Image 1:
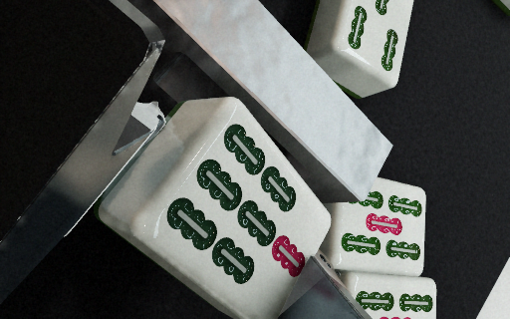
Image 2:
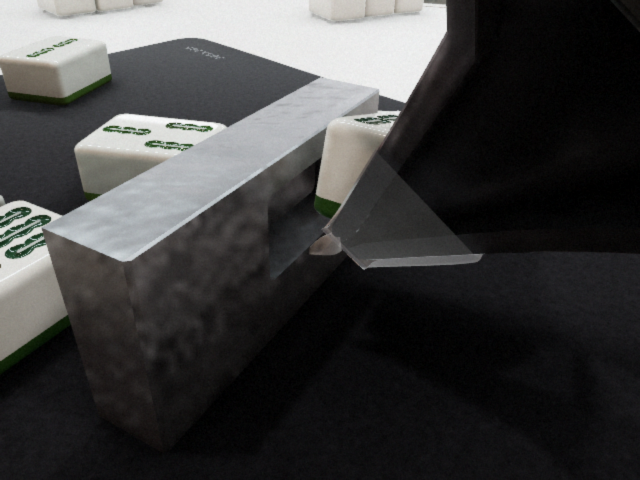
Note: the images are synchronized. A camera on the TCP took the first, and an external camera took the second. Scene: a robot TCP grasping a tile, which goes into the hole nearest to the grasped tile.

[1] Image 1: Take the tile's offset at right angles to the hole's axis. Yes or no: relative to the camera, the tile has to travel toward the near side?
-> No
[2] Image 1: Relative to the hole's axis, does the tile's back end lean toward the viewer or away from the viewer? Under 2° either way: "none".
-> none
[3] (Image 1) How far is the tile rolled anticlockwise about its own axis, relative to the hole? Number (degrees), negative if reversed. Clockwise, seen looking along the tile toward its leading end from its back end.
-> -16
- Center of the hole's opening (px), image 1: (230, 126)
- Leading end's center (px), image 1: (262, 159)
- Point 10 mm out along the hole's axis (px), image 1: (209, 155)
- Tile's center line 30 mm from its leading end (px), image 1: (190, 266)
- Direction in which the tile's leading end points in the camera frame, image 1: [0.52, -0.76, 0.39]
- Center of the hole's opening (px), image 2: (318, 200)
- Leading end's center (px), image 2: (357, 155)
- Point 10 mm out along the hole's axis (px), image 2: (353, 210)
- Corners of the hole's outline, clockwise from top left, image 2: (267, 197), (360, 127), (355, 201), (270, 283)
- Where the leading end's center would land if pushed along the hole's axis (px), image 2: (336, 150)
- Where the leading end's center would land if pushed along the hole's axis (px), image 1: (274, 141)
